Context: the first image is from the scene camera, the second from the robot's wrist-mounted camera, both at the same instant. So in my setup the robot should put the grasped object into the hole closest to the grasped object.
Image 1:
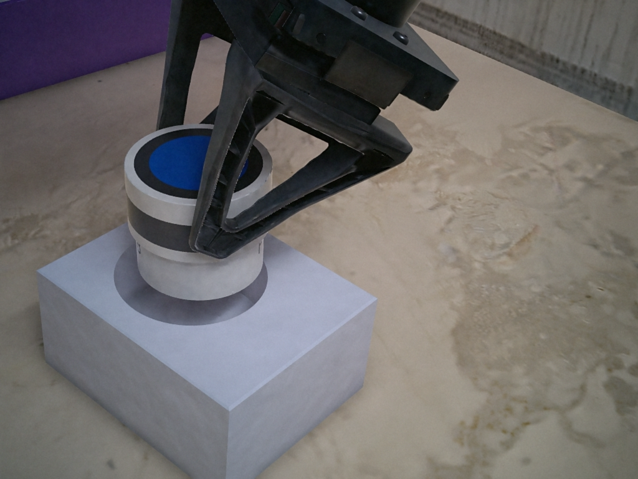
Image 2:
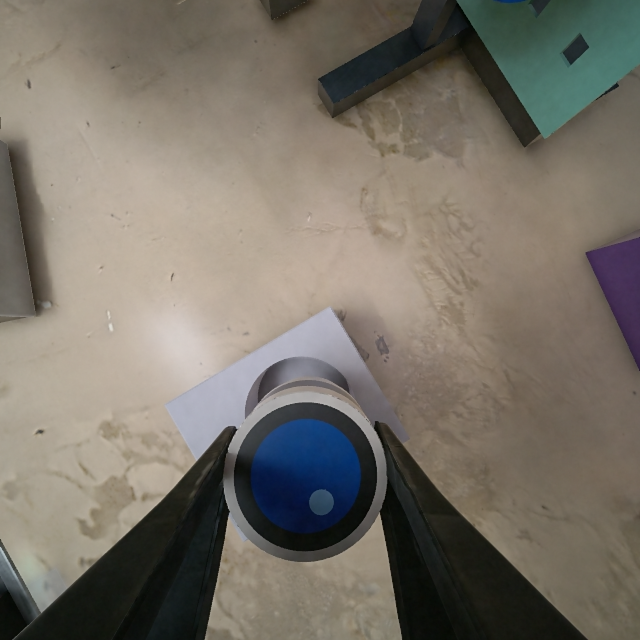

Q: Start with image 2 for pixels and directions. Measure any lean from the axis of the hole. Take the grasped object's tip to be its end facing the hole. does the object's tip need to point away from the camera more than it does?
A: no
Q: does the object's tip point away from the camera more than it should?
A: yes
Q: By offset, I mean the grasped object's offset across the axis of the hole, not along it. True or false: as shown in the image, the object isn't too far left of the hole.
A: True
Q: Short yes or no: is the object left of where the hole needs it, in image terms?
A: No
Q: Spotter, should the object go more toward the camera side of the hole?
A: Yes
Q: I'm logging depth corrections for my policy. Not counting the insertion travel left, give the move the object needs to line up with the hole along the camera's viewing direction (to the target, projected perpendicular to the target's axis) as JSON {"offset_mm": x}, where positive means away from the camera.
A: {"offset_mm": -4}
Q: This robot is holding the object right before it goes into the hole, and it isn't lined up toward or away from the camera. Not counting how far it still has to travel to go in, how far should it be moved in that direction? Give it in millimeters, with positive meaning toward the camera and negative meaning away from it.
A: +4 mm
